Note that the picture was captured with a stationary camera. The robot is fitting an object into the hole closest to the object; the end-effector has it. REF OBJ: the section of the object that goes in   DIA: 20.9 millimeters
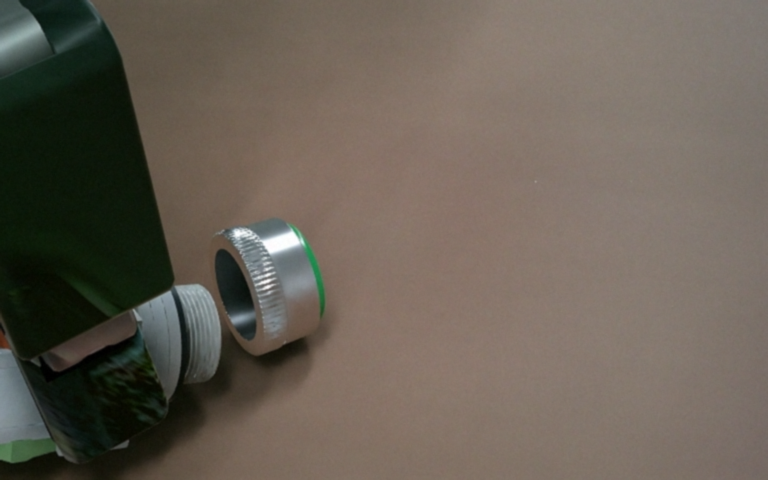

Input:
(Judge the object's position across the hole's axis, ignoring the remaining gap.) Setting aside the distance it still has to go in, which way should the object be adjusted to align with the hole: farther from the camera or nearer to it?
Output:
Farther

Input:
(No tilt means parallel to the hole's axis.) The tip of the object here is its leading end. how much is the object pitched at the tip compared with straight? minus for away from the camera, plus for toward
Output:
-8°

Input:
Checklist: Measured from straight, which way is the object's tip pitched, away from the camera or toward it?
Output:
The tip is pitched 8° away from the camera.

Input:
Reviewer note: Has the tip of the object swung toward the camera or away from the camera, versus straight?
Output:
The tip has swung 8° away from the camera.

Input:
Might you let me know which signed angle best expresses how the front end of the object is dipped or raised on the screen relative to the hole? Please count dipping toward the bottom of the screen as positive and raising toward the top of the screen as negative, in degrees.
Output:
+13°

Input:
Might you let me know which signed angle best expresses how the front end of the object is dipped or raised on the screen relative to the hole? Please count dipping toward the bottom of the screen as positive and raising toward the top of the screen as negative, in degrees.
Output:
+13°

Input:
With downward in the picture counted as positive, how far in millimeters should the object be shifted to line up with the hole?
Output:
-5.4 mm

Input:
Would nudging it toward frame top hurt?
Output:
No

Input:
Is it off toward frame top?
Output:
No
